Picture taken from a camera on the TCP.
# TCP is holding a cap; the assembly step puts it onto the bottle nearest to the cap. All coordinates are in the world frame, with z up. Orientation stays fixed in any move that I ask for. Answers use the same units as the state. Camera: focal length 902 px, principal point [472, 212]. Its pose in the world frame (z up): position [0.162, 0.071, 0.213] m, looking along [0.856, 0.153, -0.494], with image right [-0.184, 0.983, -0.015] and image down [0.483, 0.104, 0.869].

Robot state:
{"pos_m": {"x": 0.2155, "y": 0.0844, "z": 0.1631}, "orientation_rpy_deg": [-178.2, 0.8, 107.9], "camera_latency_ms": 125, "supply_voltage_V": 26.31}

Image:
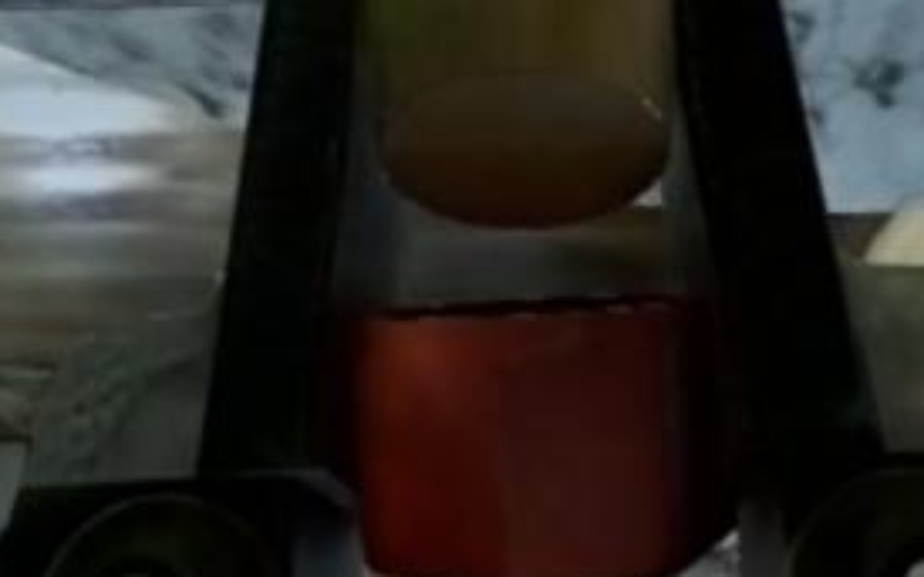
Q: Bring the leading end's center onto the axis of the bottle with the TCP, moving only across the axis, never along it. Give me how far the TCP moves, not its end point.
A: {"x": -0.0065, "y": -0.0017, "z": 0.0000}
